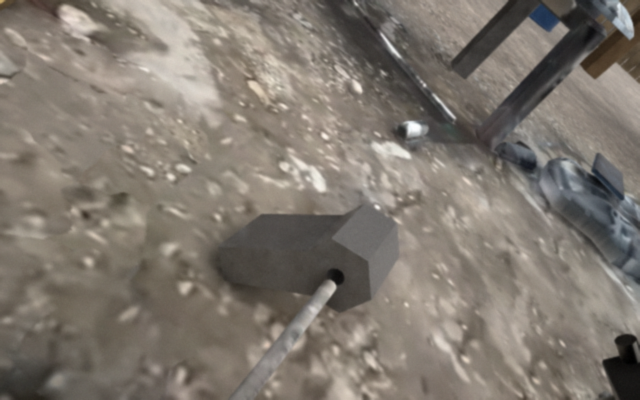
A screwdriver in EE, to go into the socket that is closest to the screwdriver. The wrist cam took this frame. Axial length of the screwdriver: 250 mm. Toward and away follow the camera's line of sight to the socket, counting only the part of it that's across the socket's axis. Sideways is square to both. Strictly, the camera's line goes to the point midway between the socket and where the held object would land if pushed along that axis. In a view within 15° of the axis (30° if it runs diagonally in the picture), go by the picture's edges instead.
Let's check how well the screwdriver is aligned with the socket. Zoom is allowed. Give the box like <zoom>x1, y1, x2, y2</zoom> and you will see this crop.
<zoom>270, 220, 370, 320</zoom>
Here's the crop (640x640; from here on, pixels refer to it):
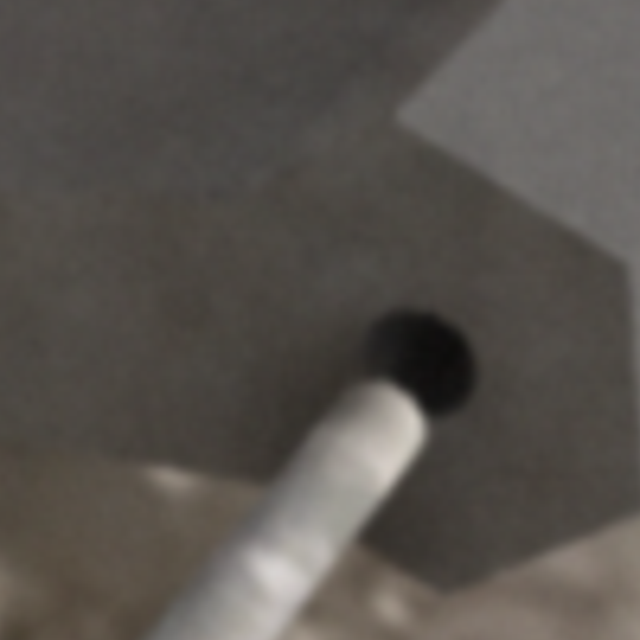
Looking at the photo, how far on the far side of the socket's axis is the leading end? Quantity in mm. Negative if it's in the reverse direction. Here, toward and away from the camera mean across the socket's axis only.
+5
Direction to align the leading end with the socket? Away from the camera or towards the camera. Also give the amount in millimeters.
Towards, 5 mm
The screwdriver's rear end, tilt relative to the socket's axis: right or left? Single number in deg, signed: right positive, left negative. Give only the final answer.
0.0
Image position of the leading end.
[381, 422]
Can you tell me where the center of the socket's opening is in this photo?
[418, 363]
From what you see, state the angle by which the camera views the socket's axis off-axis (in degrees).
35.9°
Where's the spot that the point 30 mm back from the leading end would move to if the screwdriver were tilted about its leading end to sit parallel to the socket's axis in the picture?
[242, 594]
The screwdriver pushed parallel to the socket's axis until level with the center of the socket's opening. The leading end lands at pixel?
[395, 405]
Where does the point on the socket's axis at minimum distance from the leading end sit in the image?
[405, 380]
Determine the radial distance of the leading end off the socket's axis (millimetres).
5 mm
